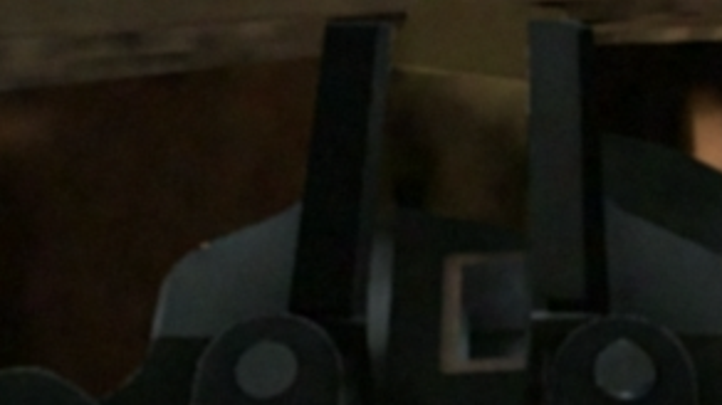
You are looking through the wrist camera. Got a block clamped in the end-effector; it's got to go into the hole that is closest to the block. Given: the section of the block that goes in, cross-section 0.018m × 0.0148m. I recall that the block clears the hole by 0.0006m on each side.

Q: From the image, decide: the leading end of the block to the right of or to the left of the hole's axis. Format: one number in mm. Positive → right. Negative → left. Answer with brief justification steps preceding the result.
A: Leading end at (476, 178), hole at (538, 306)
Gap along the axis ≈ 20.6 mm
Pushed straight in, it lands at (489, 307)
Its miss has a component of 48.5 px left
Scale that way ≈ 8.22 px/mm
Offset = 48.5 / 8.22 = 5.9 mm
Answer: -5.9
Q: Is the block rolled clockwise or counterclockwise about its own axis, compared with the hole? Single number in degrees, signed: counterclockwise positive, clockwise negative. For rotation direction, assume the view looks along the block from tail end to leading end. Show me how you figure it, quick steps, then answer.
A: Across its leading end, its midline runs from (402, 163) to (553, 194)
Matched to the hole, that would run from (398, 176) to (554, 181)
So it's rolled about 15° clockwise
Answer: -15
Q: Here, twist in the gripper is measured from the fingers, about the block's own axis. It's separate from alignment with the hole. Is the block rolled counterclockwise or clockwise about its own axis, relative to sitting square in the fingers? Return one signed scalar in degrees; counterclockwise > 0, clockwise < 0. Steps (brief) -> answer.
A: Across its leading end, its midline runs from (402, 163) to (553, 194)
Square in the fingers, that would run from (398, 176) to (554, 181)
So it's rolled about 15° clockwise
Answer: -15
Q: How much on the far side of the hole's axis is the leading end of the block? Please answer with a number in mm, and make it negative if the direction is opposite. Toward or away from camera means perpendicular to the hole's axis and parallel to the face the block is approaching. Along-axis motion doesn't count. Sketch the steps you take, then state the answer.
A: Leading end at (476, 178), hole at (538, 306)
Gap along the axis ≈ 20.6 mm
Pushed straight in, it lands at (489, 307)
Its miss has a component of 2.5 px to the far side
Scale that way ≈ 6.02 px/mm
Offset = 2.5 / 6.02 = 0.4 mm
Answer: +0.4
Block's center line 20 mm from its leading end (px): (484, 34)
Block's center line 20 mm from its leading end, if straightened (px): (462, 34)
